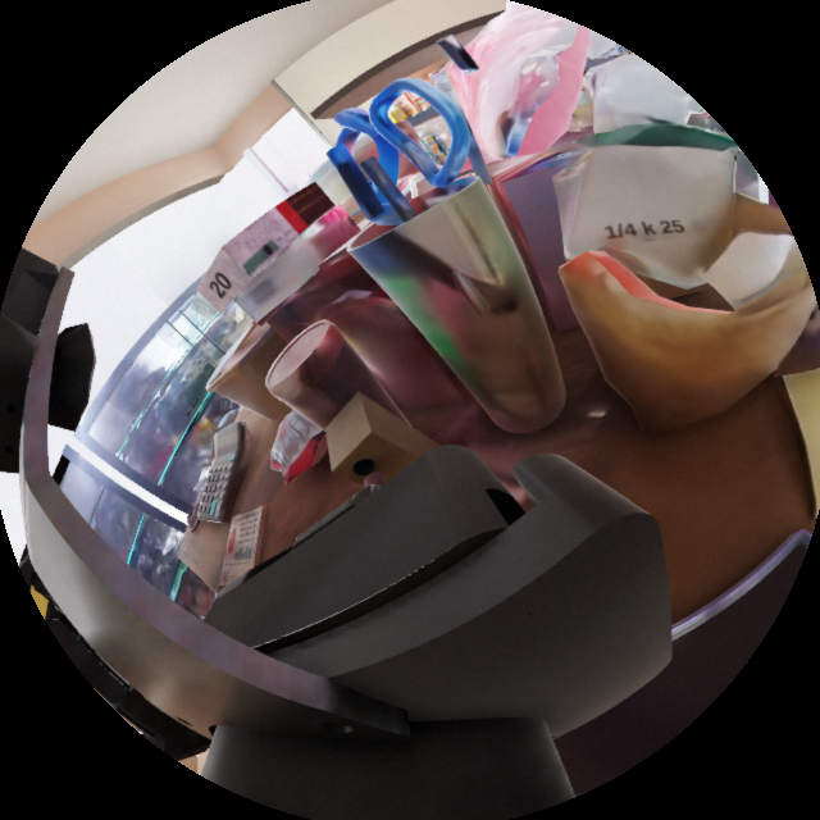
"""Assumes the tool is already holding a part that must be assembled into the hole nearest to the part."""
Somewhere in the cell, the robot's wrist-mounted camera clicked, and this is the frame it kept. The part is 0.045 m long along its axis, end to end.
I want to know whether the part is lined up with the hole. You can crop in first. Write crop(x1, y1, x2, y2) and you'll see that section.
crop(300, 410, 430, 540)
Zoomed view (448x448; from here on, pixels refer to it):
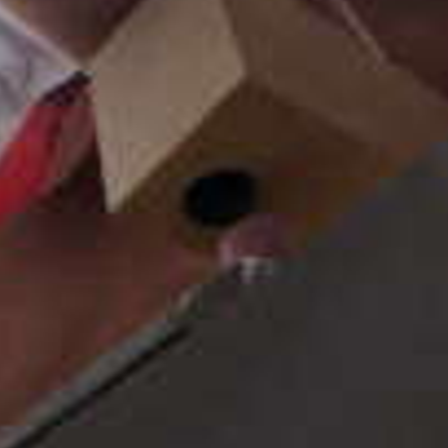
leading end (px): (252, 239)
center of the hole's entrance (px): (221, 199)
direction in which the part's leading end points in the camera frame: [-0.41, -0.59, 0.69]
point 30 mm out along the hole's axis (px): (270, 372)
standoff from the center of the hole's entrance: 7.5 mm
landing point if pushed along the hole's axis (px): (241, 200)
